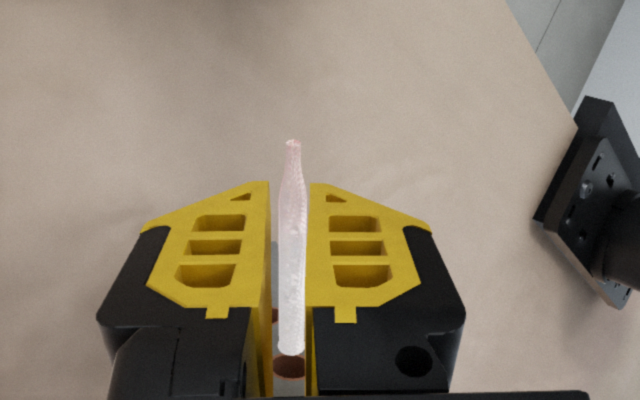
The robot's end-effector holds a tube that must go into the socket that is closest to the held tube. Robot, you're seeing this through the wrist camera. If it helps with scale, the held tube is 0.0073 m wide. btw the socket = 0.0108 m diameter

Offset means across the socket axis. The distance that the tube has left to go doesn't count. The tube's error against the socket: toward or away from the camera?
Away

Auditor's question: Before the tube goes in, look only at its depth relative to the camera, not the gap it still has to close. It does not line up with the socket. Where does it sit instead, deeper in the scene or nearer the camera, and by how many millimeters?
Deeper in the scene, 2 mm

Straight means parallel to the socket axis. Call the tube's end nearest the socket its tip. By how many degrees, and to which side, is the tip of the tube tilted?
3.6° to the right

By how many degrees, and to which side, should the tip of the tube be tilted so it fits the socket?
3.6° to the left

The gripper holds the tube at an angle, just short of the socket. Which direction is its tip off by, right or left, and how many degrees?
Right, 3.6 degrees

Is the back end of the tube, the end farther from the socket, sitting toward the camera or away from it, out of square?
Toward the camera

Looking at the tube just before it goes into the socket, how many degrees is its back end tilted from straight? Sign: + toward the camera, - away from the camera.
+11.1°

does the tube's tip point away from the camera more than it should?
yes
